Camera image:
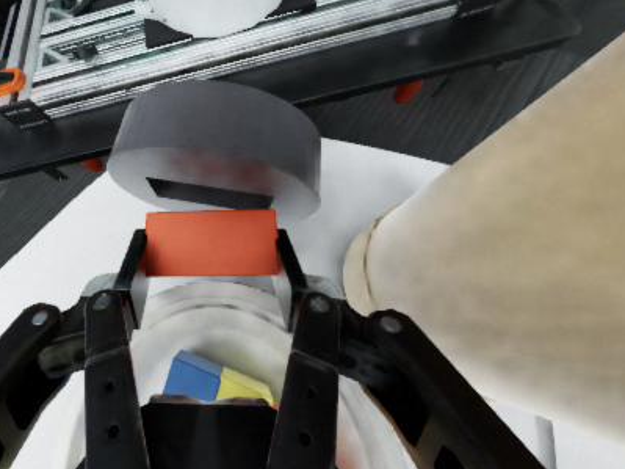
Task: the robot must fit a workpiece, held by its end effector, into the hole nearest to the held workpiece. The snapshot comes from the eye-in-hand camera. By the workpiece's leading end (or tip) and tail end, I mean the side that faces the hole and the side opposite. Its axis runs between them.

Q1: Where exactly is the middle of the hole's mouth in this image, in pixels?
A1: (208, 196)
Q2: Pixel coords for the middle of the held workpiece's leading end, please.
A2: (210, 213)
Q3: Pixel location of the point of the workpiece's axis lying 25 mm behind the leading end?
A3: (212, 267)
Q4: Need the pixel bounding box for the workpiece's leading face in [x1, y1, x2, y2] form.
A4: [145, 208, 275, 217]
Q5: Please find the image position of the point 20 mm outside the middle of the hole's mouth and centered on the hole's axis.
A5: (201, 235)
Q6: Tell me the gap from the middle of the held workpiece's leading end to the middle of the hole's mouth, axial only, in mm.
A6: 9.1 mm
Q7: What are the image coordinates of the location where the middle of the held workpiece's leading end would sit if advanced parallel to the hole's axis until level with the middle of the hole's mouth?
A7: (213, 196)
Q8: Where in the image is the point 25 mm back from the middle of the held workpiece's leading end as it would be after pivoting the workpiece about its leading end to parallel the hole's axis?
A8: (201, 266)
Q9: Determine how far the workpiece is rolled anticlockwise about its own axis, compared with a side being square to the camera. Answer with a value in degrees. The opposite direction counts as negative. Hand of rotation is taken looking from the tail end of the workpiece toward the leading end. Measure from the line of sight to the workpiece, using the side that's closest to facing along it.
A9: +1
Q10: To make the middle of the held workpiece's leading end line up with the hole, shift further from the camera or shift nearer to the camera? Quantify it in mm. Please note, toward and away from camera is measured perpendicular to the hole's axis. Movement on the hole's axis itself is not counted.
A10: Unclear from this view: probably between 2.0 mm nearer and 9.0 mm further. I'd look again from closer, or from another side.
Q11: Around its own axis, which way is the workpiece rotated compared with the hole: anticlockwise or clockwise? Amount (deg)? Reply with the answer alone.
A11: Clockwise, 1 degree
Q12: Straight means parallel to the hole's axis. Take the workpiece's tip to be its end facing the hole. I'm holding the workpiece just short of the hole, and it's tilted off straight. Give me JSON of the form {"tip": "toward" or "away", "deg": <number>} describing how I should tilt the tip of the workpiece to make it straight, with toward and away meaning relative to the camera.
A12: {"tip": "away", "deg": 8}
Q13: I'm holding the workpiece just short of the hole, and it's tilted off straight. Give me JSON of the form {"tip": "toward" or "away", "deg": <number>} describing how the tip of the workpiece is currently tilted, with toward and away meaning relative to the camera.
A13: {"tip": "toward", "deg": 8}
